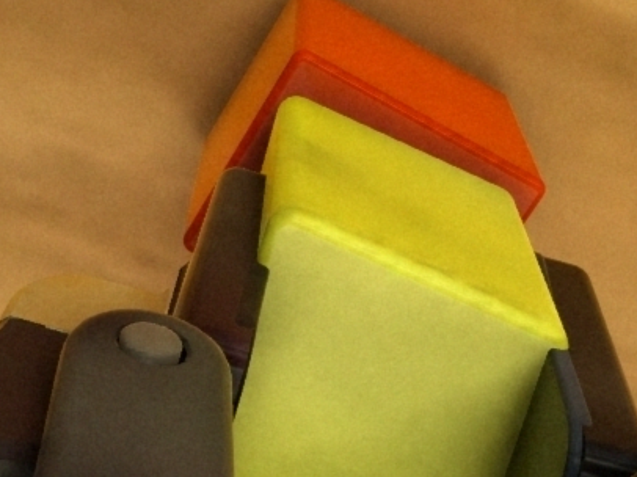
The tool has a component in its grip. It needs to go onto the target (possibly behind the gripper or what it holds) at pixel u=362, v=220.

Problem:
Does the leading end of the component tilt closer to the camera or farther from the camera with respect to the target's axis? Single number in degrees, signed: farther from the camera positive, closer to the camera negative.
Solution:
1

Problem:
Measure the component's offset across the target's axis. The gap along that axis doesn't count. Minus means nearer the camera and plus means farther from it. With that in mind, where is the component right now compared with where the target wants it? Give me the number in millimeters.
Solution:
+3.7 mm

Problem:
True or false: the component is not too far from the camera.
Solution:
False

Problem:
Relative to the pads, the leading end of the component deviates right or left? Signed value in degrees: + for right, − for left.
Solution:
-2
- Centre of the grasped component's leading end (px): [365, 255]
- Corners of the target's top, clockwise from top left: [301, 46], [554, 189], [419, 380], [176, 249]
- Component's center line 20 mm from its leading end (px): [371, 340]
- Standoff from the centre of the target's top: 1.6 mm
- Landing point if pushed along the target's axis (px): [364, 249]
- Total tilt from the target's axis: 1 degree
